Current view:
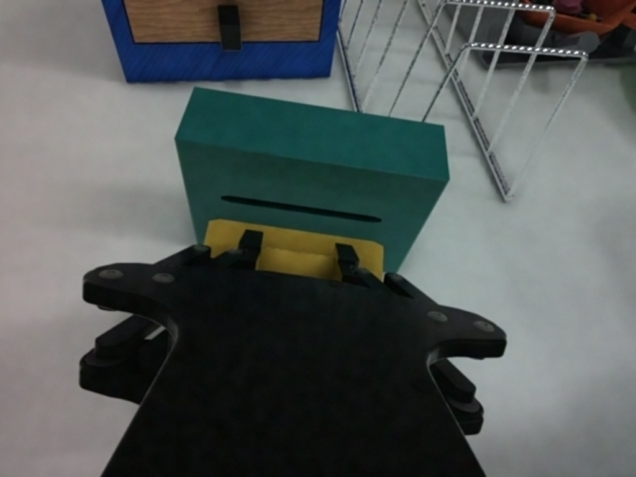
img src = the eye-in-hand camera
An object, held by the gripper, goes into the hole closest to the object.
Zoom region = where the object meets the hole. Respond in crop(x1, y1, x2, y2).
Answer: crop(150, 90, 450, 390)
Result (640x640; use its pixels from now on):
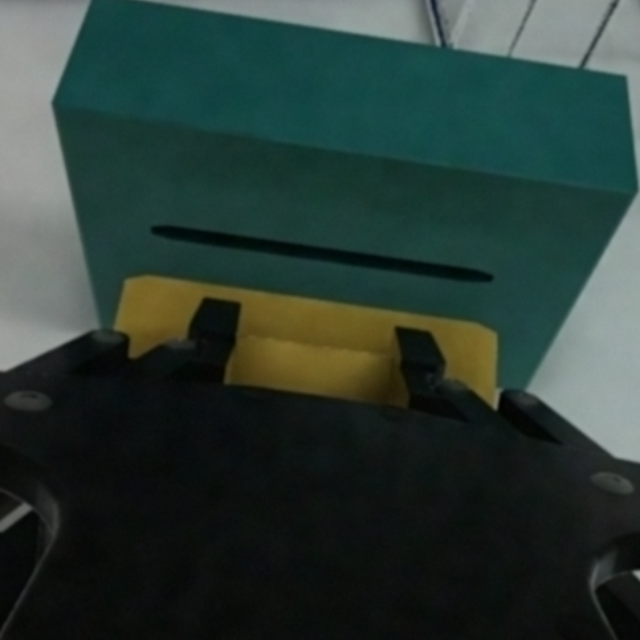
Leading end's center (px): (314,303)
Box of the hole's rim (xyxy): [150, 222, 495, 285]
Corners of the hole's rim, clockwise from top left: (150,222), (495,272), (490,285), (151,237)
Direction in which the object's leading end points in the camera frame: [0.09, -0.88, 0.46]
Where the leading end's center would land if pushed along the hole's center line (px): (324,232)

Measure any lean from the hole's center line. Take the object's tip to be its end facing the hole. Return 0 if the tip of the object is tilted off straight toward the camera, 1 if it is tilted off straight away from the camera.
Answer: 0

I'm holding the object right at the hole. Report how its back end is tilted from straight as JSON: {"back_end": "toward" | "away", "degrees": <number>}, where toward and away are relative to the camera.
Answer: {"back_end": "away", "degrees": 6}

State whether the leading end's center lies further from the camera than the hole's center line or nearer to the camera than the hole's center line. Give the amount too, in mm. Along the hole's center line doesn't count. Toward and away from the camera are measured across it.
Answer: Nearer, 7.4 mm

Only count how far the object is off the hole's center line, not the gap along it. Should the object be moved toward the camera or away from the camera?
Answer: away from the camera

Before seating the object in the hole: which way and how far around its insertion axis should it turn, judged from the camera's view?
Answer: counterclockwise 2°

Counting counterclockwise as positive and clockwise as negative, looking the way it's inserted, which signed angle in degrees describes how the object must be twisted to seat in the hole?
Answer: 2°
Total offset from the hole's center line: 7.4 mm
